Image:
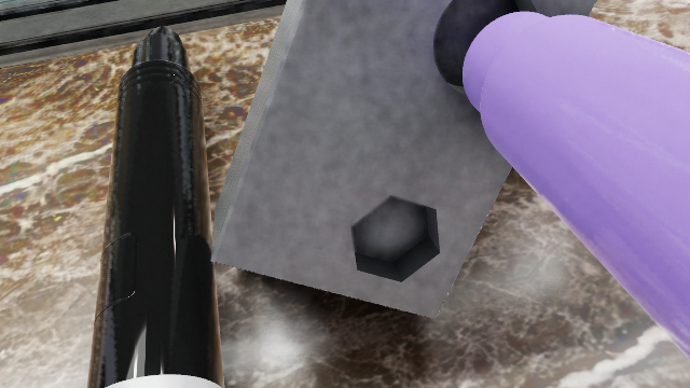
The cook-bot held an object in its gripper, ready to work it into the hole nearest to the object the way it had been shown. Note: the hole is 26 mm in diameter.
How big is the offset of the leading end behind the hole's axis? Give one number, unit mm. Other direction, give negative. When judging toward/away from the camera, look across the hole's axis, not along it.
6.9
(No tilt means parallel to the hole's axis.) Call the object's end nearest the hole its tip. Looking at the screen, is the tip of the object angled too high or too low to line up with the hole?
Too high
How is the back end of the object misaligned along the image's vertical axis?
Tilted down
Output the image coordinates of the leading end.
x=513, y=66
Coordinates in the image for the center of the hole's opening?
x=487, y=41
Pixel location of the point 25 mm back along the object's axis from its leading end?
x=564, y=100
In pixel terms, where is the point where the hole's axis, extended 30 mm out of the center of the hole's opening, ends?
x=547, y=67
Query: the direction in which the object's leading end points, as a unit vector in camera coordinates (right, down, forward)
[-0.15, -0.45, 0.88]
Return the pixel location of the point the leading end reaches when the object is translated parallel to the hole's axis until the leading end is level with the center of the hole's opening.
x=506, y=63
